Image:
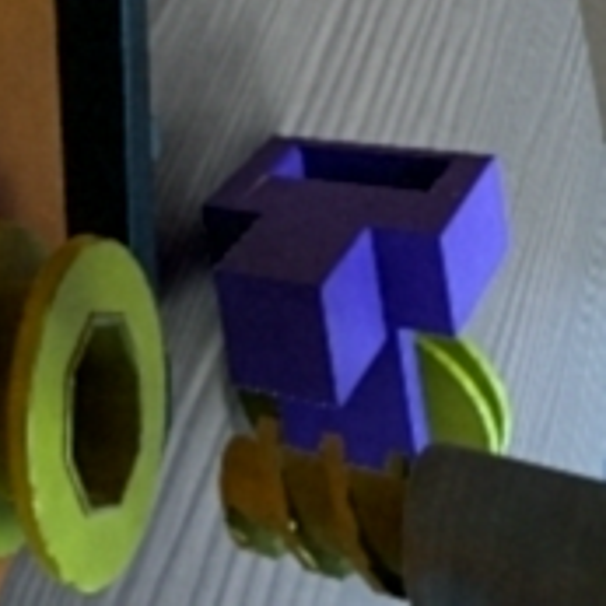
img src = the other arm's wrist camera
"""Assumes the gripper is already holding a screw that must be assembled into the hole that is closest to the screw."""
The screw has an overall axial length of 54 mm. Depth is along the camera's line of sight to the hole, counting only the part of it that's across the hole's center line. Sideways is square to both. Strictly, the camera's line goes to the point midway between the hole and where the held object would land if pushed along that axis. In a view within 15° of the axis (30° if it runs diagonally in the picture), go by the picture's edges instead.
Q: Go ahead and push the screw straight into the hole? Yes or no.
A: No. Move the screw 3 mm toward the top of the picture. Then push it straight in.
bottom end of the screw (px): (232,476)
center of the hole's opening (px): (107,411)
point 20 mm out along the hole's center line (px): (346,474)
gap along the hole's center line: 12 mm
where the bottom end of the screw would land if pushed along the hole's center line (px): (99,440)
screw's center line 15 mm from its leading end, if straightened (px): (432,531)
